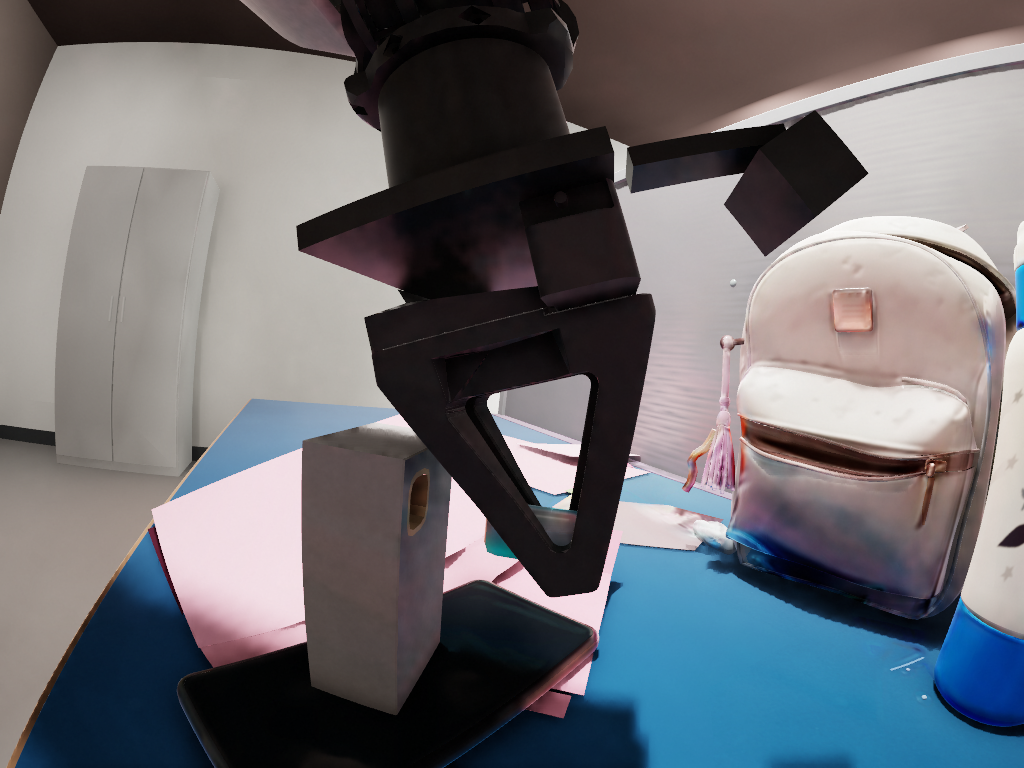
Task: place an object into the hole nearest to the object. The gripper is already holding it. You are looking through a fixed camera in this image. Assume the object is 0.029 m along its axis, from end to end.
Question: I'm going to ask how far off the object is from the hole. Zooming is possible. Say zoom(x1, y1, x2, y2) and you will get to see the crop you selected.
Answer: zoom(350, 380, 630, 660)
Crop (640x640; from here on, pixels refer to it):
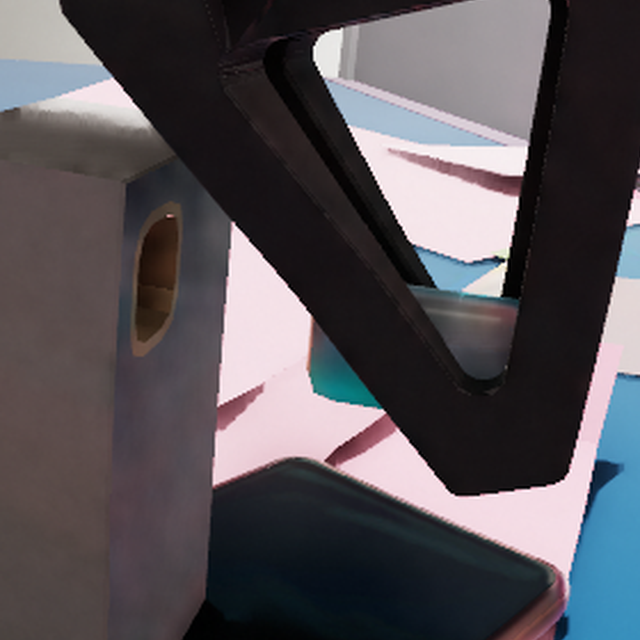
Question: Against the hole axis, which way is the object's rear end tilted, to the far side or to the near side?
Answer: Near side
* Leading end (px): (314, 333)
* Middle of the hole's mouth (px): (157, 277)
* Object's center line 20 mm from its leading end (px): (469, 357)
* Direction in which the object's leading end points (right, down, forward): [-0.97, -0.10, 0.20]
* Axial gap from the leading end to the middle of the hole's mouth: 21.7 mm
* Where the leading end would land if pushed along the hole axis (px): (154, 304)
